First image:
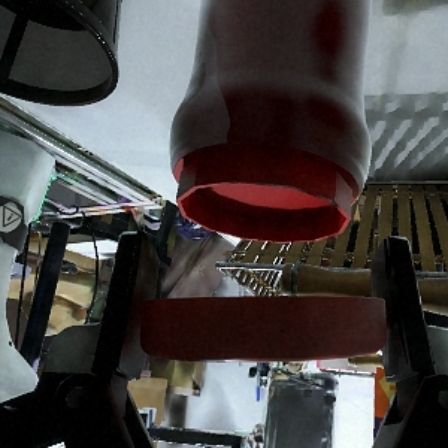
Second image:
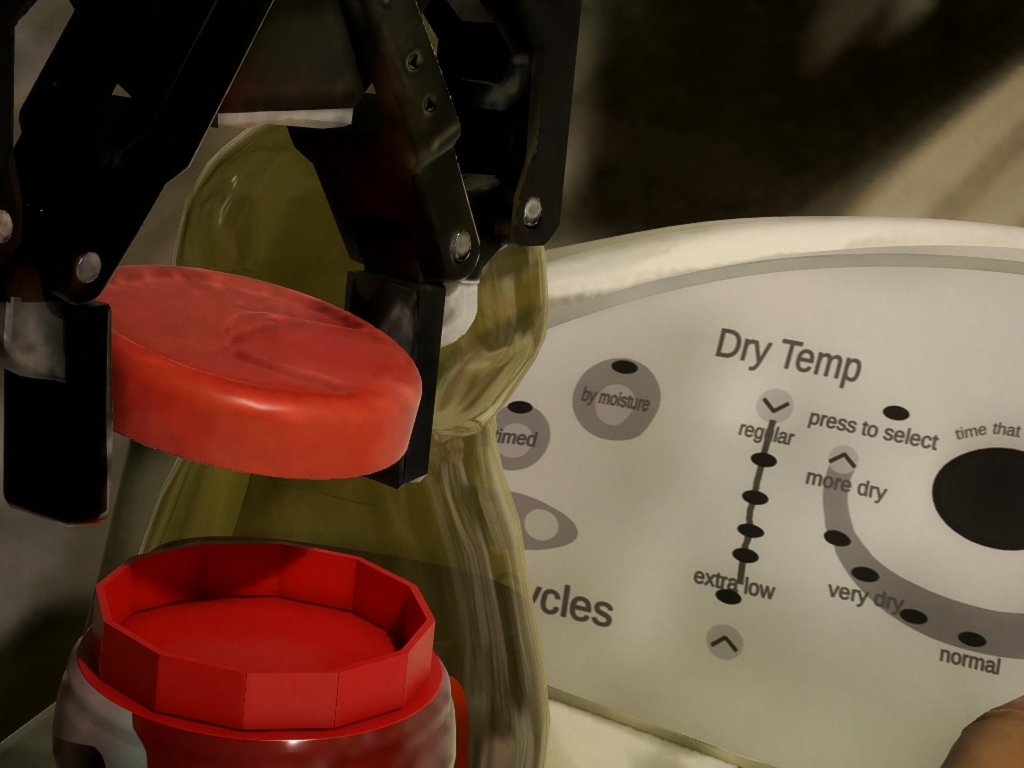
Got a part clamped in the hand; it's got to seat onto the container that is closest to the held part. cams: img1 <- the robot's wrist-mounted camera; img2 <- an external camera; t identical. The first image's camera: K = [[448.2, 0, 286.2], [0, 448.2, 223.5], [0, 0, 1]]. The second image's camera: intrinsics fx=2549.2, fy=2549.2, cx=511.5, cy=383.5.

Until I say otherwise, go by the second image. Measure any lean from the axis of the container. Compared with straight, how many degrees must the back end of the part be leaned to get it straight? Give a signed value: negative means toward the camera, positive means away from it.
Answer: +2°
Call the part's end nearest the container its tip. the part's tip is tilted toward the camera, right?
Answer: no
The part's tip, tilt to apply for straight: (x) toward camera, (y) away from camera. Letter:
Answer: x
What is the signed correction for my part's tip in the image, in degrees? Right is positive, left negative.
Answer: 10°
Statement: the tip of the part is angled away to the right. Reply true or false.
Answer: false
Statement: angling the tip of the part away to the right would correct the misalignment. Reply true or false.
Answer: true
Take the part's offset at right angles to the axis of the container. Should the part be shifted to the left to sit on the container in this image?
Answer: No
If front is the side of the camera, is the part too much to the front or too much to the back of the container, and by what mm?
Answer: Too much to the back, 16.1 mm.
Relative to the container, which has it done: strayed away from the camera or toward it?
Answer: away
